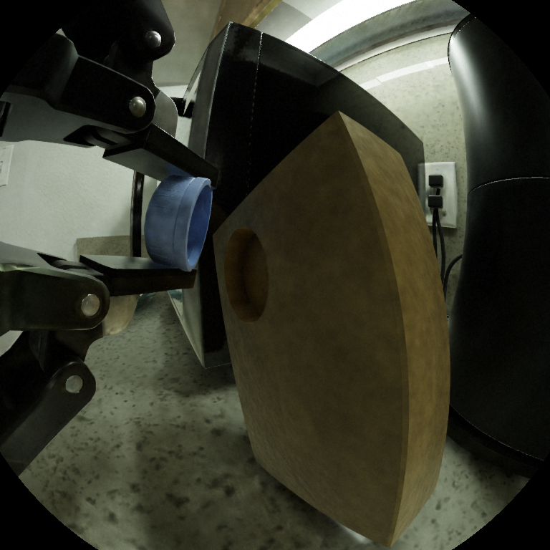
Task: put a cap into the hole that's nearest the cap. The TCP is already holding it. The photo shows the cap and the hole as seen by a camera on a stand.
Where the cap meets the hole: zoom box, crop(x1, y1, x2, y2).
crop(60, 60, 360, 360)
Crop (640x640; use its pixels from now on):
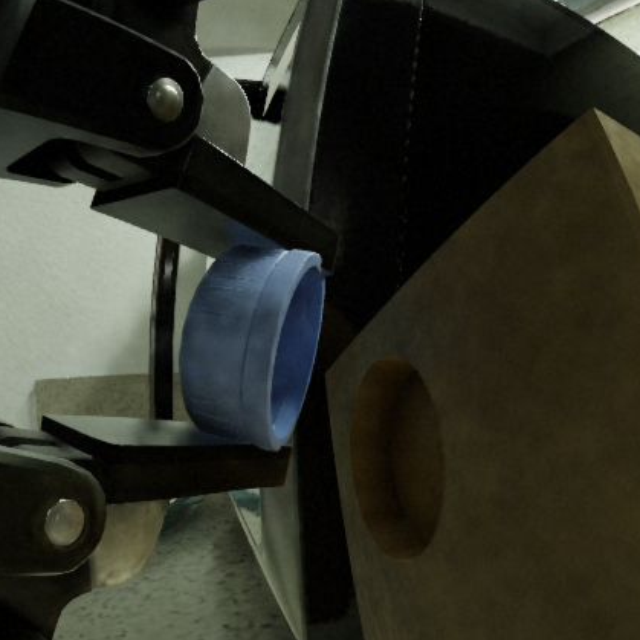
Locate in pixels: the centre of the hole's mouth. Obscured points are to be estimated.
x=388, y=458
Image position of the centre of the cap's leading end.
x=299, y=351
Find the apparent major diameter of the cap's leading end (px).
203 px
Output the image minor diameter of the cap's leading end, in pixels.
43 px
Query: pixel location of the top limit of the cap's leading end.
x=323, y=255
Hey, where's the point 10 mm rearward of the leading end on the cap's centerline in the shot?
x=241, y=341
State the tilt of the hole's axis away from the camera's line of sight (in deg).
64 degrees
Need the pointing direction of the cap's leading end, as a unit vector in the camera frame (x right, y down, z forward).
[0.97, 0.20, 0.16]
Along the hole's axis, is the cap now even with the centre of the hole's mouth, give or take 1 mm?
No
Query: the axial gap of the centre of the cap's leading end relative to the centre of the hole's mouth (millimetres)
14.5 mm
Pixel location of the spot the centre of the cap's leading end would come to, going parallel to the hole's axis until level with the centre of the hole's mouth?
x=381, y=353
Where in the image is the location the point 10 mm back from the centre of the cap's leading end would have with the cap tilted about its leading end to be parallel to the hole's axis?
x=237, y=351
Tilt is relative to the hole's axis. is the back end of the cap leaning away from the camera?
yes
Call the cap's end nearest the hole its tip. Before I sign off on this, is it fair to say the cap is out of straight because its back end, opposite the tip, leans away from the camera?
Yes
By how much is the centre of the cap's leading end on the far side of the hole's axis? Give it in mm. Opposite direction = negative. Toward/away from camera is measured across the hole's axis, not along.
+2.1
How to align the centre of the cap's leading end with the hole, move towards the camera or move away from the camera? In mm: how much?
Towards, 2.1 mm
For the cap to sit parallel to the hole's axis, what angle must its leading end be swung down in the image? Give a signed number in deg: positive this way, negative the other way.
-13
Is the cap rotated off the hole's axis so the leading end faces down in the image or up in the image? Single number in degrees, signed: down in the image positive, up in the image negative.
+13
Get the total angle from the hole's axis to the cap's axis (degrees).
29 degrees
